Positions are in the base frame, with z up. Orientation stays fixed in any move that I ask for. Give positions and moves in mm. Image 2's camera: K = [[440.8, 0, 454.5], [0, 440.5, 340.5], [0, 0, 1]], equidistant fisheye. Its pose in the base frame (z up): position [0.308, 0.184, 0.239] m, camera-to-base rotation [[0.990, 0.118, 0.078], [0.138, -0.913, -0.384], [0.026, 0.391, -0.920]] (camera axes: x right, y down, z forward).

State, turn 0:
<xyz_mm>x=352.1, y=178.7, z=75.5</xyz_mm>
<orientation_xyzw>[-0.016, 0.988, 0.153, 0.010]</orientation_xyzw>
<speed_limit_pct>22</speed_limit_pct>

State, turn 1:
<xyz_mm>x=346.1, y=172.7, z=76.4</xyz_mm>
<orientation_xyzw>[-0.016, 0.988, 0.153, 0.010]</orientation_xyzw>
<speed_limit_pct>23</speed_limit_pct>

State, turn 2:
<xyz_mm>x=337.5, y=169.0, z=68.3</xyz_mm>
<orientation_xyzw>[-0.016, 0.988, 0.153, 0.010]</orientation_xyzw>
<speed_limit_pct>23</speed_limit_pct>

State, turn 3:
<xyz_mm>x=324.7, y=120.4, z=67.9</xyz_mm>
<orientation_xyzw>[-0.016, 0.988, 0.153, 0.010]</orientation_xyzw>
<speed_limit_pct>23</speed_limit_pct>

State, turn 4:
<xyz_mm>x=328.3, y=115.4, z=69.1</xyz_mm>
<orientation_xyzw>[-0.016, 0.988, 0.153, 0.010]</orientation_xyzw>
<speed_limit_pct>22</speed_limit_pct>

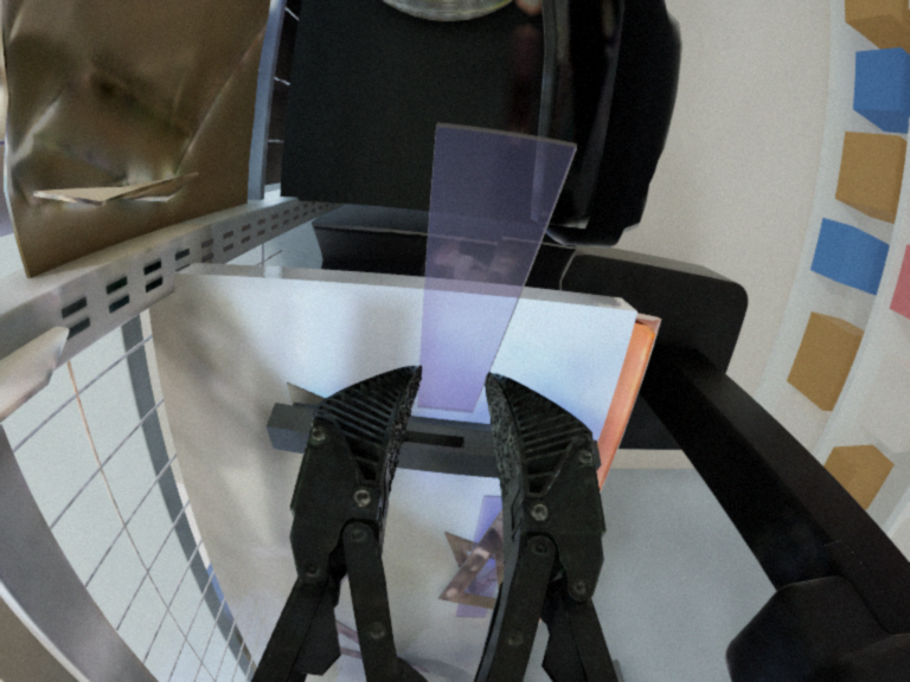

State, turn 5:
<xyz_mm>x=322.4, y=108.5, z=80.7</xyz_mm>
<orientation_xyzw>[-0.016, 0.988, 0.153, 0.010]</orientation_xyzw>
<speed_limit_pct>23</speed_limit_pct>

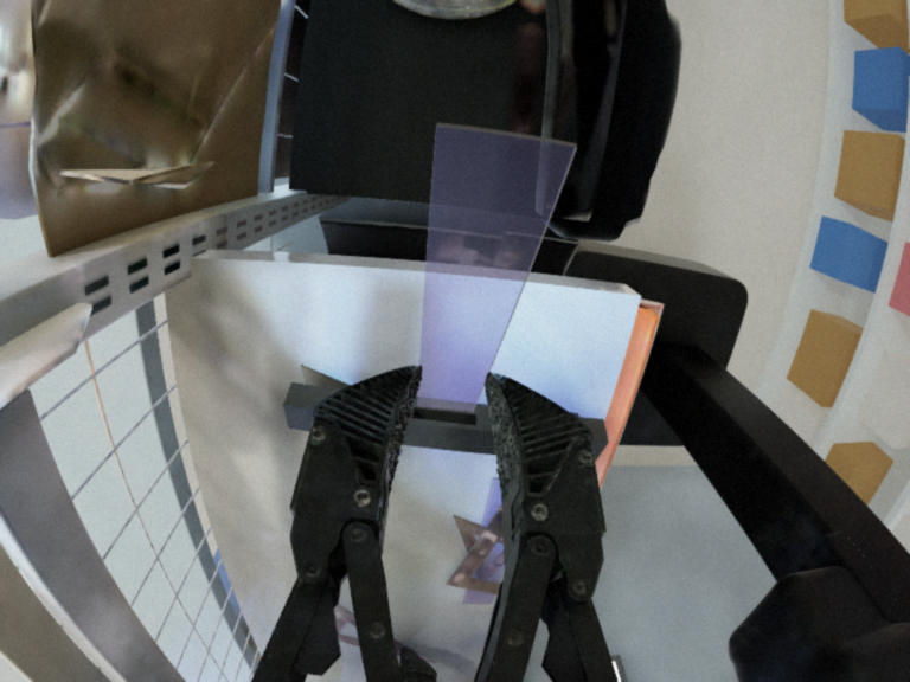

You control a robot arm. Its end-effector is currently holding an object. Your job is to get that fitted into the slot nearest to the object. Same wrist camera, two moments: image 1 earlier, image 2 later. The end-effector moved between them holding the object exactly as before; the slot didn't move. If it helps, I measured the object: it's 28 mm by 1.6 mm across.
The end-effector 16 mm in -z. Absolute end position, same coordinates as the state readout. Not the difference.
x=322.4, y=108.5, z=64.7
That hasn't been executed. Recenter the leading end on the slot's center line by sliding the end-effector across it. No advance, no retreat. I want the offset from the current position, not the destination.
x=0.7, y=0.5, z=-1.5
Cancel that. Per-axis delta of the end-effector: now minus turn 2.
x=-15.1, y=-60.5, z=12.4
